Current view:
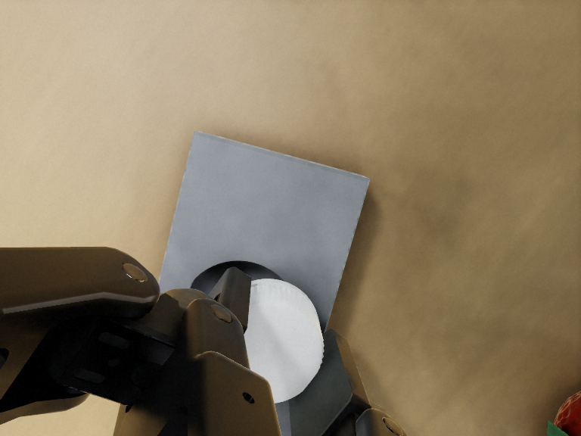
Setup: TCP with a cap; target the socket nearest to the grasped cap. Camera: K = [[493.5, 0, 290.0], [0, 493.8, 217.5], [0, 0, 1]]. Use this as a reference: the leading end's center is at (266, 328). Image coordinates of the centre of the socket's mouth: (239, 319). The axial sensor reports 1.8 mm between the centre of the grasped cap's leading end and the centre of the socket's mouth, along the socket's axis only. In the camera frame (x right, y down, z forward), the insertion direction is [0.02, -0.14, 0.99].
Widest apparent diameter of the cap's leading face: 105 px
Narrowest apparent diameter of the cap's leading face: 98 px
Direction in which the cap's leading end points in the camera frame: [-0.06, -0.18, 0.98]
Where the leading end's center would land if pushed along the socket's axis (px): (267, 326)
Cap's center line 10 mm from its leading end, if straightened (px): (264, 341)
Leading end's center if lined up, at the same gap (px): (238, 321)

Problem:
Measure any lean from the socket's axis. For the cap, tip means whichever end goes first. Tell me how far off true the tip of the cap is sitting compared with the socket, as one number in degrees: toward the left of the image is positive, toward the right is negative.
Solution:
5°

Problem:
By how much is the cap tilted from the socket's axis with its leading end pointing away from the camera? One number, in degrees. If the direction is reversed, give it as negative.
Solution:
-1
